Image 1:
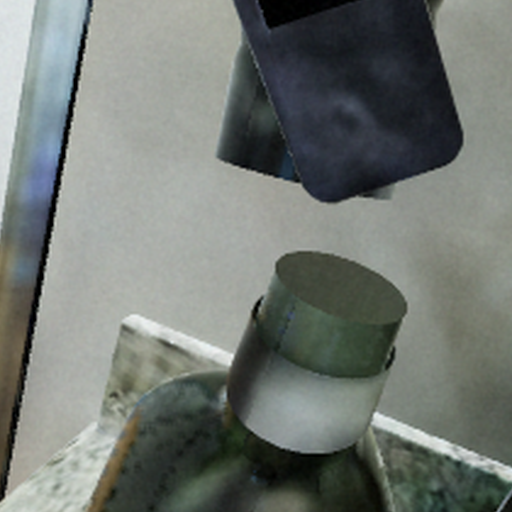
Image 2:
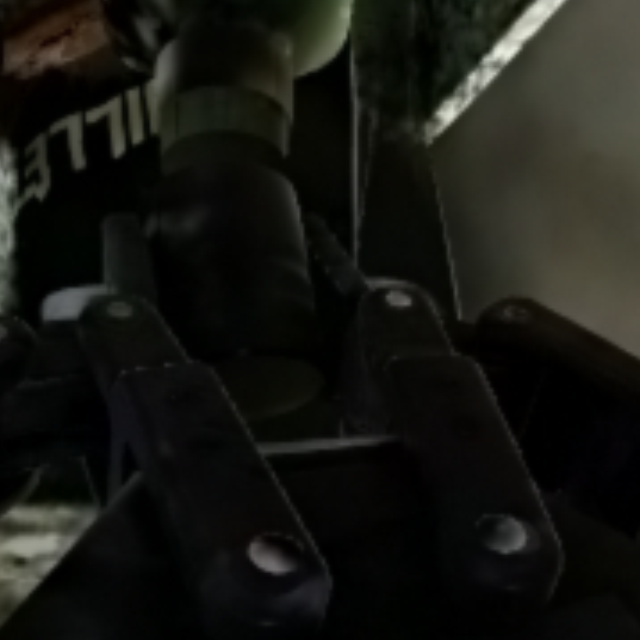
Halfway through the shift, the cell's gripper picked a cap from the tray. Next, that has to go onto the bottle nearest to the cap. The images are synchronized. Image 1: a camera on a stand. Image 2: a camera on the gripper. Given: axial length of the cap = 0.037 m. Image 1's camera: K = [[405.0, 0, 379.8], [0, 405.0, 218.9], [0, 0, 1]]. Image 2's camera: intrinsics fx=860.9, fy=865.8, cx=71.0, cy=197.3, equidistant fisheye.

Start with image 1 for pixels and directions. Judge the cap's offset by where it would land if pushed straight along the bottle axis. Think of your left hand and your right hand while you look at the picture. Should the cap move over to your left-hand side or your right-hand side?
It should move over to the right-hand side.
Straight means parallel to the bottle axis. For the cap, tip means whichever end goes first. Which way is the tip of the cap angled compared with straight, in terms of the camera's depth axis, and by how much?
Toward the camera, 6.8°
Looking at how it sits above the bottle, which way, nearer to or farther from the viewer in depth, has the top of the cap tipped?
Away from the viewer
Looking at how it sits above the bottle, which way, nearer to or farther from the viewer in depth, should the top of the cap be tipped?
Toward the viewer
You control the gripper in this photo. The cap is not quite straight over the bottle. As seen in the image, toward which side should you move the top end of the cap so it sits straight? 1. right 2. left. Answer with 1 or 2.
1
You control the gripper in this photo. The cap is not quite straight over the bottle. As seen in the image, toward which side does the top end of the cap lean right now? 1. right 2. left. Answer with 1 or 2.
2
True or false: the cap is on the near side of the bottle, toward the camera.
True
